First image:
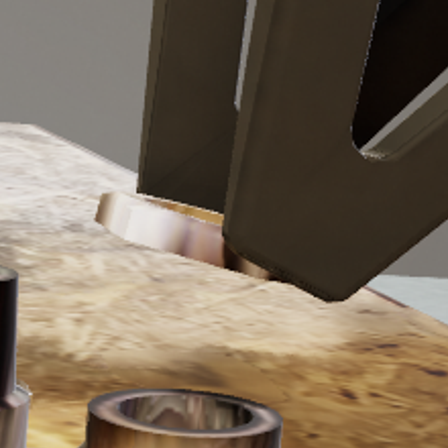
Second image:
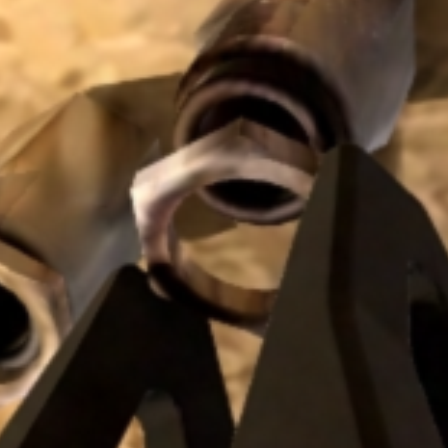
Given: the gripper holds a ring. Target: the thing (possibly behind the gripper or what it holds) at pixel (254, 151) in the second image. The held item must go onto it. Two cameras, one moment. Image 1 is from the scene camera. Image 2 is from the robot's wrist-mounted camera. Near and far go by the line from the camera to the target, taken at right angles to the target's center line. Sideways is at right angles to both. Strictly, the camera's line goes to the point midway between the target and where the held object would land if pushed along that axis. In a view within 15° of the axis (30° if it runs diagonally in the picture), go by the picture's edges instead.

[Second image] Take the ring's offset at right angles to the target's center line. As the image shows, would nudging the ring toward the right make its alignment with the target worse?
Yes
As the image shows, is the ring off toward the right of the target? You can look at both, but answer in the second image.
Yes
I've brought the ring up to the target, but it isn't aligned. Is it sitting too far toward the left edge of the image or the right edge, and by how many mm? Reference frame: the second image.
The right edge, 4.5 mm
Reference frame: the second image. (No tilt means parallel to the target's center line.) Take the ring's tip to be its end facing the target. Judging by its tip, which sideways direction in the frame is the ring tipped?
Left
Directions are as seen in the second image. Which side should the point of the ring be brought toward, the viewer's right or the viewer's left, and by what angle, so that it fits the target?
The viewer's right, 10°
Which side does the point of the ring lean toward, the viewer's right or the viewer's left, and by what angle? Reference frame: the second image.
The viewer's left, 10°
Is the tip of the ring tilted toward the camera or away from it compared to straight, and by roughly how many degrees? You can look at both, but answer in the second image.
Toward the camera, 5°
